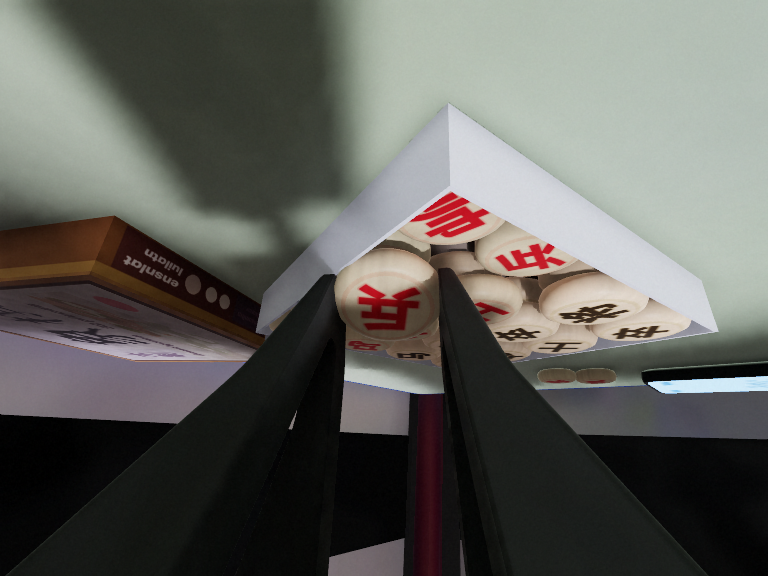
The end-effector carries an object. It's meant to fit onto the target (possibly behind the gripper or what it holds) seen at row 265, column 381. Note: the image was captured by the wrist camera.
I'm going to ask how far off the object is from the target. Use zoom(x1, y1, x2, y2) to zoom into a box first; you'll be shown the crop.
zoom(230, 160, 450, 380)
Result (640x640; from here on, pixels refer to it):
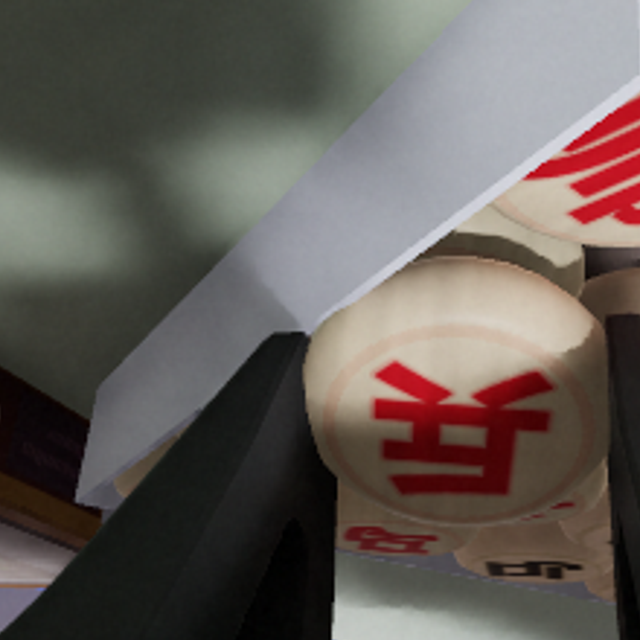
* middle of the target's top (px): [440, 307]
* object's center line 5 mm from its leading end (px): [459, 408]
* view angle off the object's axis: 40°
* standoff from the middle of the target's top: 8.1 mm
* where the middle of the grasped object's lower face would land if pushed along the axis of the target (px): [466, 286]

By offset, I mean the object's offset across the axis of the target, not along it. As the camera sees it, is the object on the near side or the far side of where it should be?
the near side

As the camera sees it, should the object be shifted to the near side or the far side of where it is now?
the far side

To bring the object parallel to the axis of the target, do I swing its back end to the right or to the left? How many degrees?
1° right

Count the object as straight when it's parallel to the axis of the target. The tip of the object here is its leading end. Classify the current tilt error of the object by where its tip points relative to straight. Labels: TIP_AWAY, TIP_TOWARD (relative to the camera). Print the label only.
TIP_AWAY

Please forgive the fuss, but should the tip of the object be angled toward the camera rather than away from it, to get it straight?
Yes

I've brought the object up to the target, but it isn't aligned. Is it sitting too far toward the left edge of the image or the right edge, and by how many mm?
The right edge, 2.3 mm
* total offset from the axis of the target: 5.1 mm
